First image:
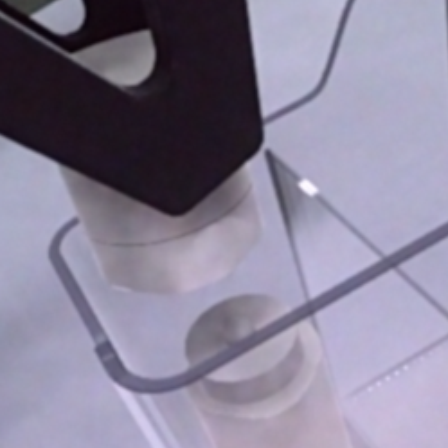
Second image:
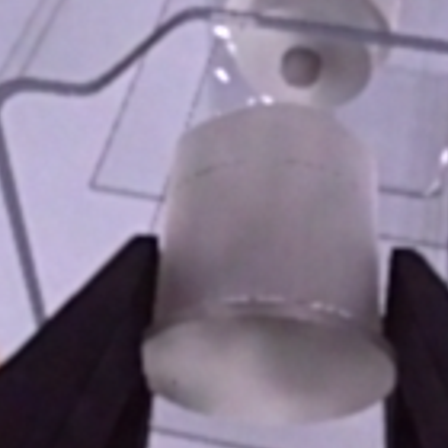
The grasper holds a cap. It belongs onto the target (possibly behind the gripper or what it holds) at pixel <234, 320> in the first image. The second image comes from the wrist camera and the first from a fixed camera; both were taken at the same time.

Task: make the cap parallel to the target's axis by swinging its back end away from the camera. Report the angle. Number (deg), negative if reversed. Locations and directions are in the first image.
-10

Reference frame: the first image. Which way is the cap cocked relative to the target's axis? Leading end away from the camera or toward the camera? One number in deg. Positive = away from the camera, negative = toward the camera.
-10

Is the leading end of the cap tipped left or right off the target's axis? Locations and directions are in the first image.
left

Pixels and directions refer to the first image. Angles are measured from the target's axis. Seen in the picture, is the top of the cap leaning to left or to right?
right
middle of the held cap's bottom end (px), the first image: (182, 247)
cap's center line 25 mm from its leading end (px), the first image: (125, 74)
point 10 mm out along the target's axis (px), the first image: (216, 275)
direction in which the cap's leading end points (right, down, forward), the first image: [0.22, 0.76, 0.61]
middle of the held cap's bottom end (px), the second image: (273, 164)
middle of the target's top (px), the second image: (297, 80)
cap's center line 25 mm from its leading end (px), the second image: (265, 364)
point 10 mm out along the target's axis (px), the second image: (283, 135)
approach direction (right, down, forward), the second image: [0.21, -0.66, 0.72]
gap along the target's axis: 17.6 mm
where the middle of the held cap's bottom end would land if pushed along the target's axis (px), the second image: (298, 63)
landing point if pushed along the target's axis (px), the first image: (216, 329)
